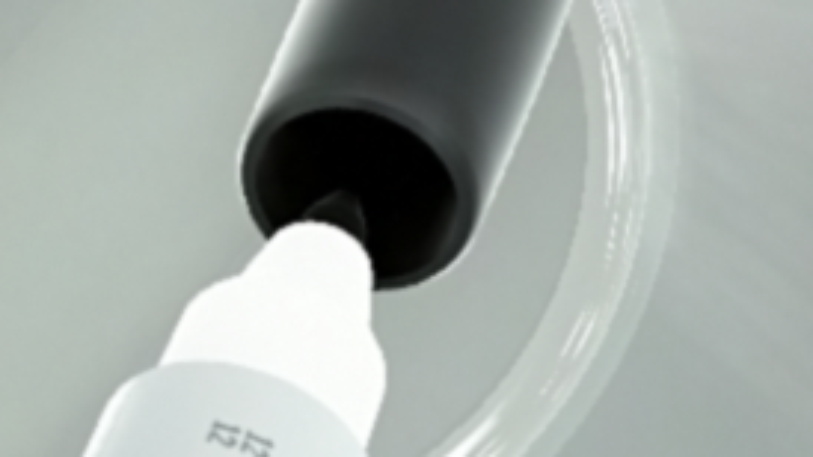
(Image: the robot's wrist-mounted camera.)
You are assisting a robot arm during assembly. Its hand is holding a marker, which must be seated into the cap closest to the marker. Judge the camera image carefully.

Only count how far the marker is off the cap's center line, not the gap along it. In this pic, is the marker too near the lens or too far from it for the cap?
Too near
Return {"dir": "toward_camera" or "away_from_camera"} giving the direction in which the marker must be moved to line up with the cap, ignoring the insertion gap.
{"dir": "away_from_camera"}
